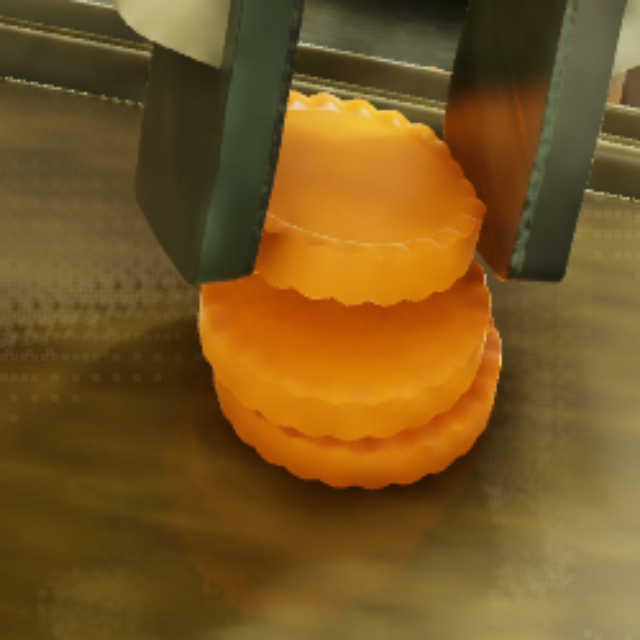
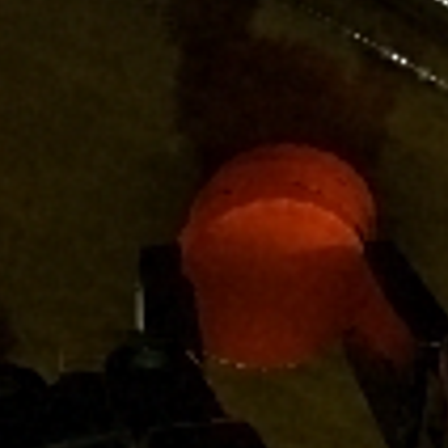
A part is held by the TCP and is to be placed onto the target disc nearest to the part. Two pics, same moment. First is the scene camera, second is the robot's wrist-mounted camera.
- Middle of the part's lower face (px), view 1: [330, 222]
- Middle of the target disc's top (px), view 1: [348, 290]
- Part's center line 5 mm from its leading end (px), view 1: [340, 184]
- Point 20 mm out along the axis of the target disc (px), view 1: [366, 165]
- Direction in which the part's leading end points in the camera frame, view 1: [-0.27, 0.81, 0.53]
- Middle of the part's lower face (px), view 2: [266, 267]
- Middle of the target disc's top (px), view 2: [275, 256]
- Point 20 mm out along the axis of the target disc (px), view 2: [270, 338]
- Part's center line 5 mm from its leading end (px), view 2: [270, 283]
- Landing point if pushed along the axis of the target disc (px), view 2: [268, 238]
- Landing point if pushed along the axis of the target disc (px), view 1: [324, 267]
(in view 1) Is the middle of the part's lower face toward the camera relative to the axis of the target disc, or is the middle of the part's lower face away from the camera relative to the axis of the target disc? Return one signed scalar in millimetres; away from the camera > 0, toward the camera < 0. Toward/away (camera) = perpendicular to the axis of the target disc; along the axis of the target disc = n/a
3
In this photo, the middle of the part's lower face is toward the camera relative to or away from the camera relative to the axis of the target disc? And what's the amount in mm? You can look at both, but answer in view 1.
3 mm away
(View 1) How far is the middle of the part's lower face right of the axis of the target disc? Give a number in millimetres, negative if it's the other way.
-3
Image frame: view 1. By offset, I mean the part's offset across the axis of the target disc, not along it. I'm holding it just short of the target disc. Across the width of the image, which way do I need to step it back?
To the right.
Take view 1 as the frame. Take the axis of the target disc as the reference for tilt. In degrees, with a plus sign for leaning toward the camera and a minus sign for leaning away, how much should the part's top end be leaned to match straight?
+15°
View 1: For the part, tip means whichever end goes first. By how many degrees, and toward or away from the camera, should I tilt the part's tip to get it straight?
15 degrees, away from the camera.
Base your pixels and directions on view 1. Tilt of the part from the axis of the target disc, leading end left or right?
Left
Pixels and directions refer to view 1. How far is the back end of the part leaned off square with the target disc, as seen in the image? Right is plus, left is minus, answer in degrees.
5°
